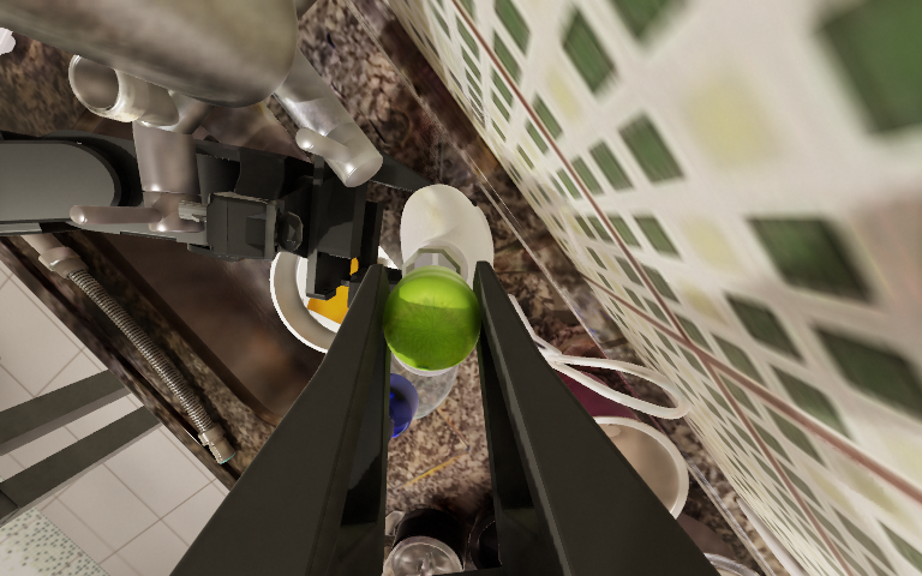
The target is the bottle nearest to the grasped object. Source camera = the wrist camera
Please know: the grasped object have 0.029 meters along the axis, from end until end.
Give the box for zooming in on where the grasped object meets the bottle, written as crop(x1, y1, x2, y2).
crop(330, 220, 520, 410)
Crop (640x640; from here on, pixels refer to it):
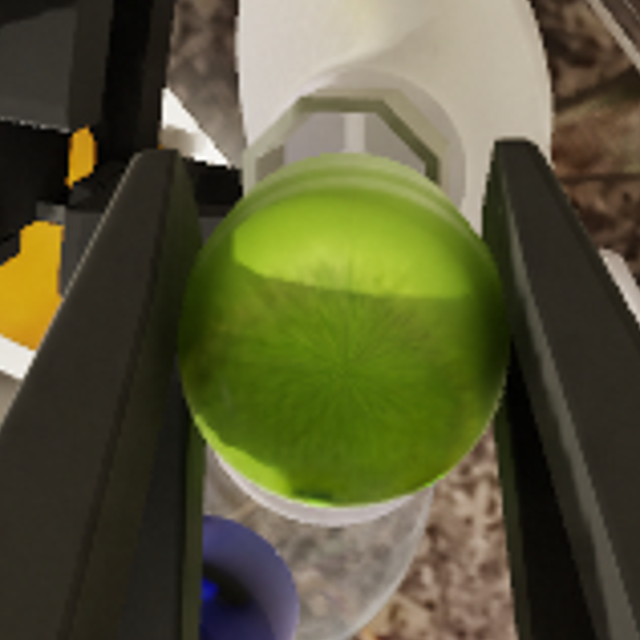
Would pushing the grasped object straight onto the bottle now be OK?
No. Swing the grasped object's rear end 10.5° to the left and 4.0° toward the bottom of the picture, pivoting on its leading end. Shift the grasped object 1.4 mm to the left and 8.0 mm toward the top of the picture. Then slide it straight on.
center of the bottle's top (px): (339, 196)
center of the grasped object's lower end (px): (346, 287)
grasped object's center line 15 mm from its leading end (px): (346, 325)
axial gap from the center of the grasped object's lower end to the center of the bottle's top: 4.8 mm
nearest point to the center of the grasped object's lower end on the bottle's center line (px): (330, 206)
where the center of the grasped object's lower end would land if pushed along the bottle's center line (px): (355, 274)
